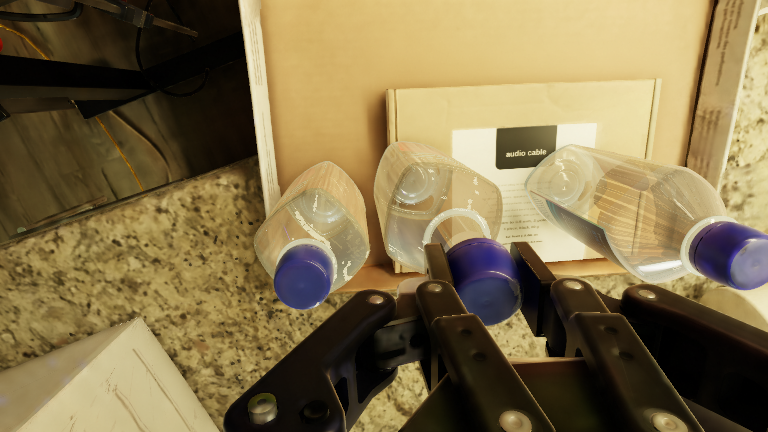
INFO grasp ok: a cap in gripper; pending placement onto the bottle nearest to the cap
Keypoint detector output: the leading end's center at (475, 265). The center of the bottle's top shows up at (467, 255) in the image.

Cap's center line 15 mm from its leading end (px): (482, 290)
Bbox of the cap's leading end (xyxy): [439, 236, 510, 292]
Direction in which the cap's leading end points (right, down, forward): [-0.01, -0.53, 0.85]
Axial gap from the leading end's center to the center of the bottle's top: 10.9 mm
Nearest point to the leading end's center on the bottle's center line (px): (474, 265)
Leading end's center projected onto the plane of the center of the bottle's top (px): (467, 255)
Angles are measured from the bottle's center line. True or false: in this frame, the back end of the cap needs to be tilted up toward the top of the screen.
True
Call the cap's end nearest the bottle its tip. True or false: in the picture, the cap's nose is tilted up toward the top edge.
True
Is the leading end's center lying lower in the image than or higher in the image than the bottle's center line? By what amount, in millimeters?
Higher, 0.2 mm
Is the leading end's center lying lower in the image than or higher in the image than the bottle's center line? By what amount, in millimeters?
Higher, 0.2 mm
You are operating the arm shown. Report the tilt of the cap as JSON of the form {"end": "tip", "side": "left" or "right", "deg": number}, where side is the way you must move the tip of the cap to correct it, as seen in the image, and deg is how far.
{"end": "tip", "side": "left", "deg": 4}
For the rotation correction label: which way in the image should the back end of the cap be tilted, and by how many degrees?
Right, 4°
